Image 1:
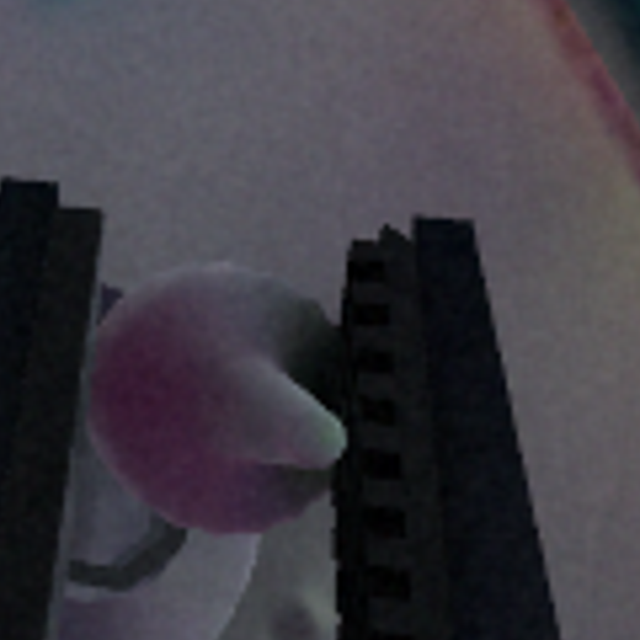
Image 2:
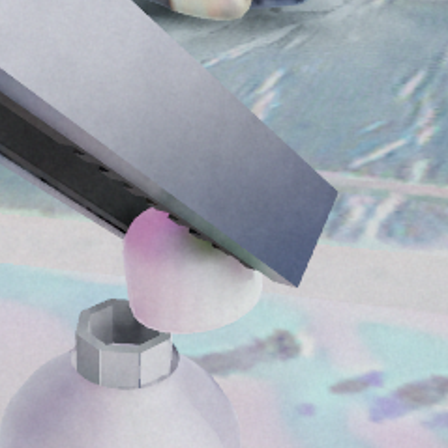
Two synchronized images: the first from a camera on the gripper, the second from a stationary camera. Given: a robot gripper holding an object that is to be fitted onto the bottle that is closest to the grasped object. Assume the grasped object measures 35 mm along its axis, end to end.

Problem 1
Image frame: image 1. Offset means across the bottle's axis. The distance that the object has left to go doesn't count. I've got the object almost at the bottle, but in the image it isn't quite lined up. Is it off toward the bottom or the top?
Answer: top

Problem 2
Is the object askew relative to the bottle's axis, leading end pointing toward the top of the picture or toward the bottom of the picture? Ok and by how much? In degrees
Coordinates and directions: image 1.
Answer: Up, 8°

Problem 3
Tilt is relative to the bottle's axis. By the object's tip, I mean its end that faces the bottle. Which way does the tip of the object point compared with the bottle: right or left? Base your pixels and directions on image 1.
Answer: Right

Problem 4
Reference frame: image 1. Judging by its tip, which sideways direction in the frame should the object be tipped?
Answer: Left

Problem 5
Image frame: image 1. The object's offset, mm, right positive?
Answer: 6 mm

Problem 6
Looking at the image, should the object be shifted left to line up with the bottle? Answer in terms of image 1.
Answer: Yes

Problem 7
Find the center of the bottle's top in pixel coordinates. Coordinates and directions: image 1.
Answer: (103, 492)

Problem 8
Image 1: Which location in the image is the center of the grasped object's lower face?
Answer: (203, 389)

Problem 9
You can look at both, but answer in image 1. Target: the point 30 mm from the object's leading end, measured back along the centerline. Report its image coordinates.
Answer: (289, 427)

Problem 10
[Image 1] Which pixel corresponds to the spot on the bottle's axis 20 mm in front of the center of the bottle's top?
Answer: (165, 486)

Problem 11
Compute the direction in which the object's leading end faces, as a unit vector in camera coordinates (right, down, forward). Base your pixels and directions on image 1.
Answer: [-0.10, 0.14, 0.99]

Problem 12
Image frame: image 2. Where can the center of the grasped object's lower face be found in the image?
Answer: (195, 300)

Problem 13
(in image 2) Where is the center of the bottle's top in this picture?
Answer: (124, 324)

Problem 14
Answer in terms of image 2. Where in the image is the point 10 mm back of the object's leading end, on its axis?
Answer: (186, 234)

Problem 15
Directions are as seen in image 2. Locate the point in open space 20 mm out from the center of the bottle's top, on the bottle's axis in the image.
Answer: (124, 184)

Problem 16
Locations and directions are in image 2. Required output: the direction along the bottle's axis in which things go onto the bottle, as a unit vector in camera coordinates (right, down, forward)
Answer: [0.02, 0.87, 0.50]

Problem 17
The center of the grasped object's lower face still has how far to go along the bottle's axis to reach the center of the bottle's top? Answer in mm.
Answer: 3 mm

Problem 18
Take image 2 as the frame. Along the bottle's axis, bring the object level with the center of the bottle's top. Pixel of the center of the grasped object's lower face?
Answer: (194, 320)

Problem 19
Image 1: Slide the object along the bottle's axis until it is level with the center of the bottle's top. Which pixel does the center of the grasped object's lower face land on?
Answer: (192, 392)

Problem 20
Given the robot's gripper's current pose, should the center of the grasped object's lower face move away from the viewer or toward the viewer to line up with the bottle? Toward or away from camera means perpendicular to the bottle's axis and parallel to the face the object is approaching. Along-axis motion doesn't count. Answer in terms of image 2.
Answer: Toward
